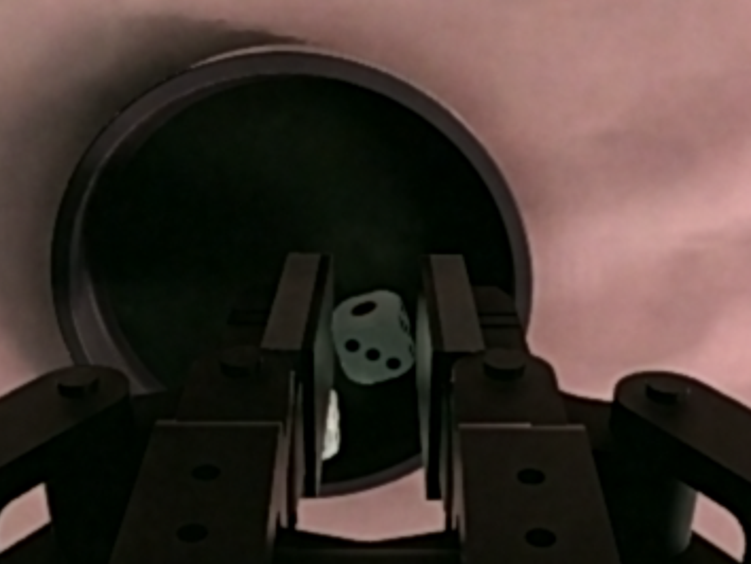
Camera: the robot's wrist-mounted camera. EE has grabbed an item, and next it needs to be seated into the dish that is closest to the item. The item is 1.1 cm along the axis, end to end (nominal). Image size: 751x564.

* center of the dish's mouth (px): (286, 297)
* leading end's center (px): (374, 320)
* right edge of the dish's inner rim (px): (509, 329)
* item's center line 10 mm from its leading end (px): (373, 352)
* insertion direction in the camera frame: [0.05, -0.37, 0.93]
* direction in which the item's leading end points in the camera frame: [0.05, -0.44, 0.90]
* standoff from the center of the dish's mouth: 6.0 mm
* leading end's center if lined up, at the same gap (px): (282, 311)
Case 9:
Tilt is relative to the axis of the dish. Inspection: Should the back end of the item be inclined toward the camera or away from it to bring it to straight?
The back end should be inclined 5° toward the camera.
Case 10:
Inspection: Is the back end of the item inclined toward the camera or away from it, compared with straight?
The back end is inclined 5° away from the camera.
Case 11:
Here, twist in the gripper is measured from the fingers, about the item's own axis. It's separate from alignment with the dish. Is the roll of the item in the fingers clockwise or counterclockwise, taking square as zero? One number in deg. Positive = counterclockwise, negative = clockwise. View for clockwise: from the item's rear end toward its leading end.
18
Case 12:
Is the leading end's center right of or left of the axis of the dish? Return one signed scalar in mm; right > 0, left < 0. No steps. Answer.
15.0
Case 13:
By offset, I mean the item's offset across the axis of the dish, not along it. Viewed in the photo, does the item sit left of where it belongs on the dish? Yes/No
No
